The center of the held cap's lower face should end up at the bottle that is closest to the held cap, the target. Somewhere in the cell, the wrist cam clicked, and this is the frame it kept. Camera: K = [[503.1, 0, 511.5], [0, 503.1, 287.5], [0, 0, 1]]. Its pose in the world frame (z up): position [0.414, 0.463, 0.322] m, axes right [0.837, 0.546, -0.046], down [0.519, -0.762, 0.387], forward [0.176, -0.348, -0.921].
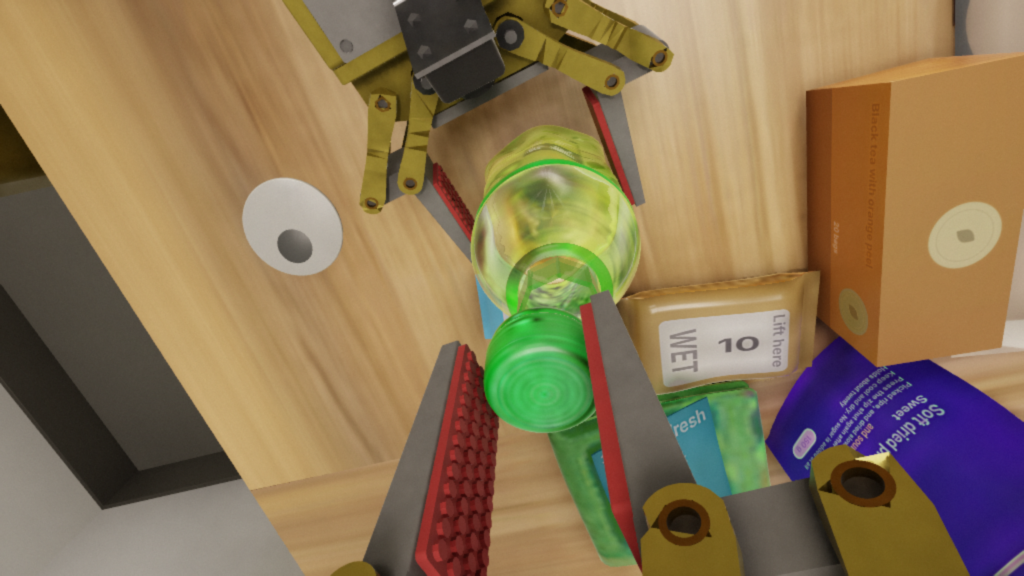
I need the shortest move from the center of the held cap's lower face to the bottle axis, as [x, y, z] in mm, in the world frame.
[0.2, 8.8, 0.0]

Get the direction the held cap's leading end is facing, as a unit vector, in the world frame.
[-0.09, 0.10, -0.99]

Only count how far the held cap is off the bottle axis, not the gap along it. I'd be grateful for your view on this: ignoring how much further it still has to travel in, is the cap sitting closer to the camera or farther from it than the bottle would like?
farther

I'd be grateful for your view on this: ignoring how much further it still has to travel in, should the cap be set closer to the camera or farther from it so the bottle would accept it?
closer

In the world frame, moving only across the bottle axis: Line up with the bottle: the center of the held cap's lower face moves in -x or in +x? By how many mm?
+x, 0.2 mm

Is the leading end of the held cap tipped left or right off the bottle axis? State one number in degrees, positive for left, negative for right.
1

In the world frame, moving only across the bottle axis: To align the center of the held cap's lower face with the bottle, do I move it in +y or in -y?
+y

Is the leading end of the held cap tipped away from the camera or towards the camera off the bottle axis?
towards

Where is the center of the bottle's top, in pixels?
(561, 314)

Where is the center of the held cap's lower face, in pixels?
(542, 350)

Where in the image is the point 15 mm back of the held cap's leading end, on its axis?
(544, 388)

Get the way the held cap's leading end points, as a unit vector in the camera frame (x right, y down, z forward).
[0.02, -0.51, 0.86]

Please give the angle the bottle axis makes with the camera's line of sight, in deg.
26 deg

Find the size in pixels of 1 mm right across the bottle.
3.7

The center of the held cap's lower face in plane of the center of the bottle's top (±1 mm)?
no

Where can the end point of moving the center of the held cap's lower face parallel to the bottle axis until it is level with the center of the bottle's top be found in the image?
(542, 337)
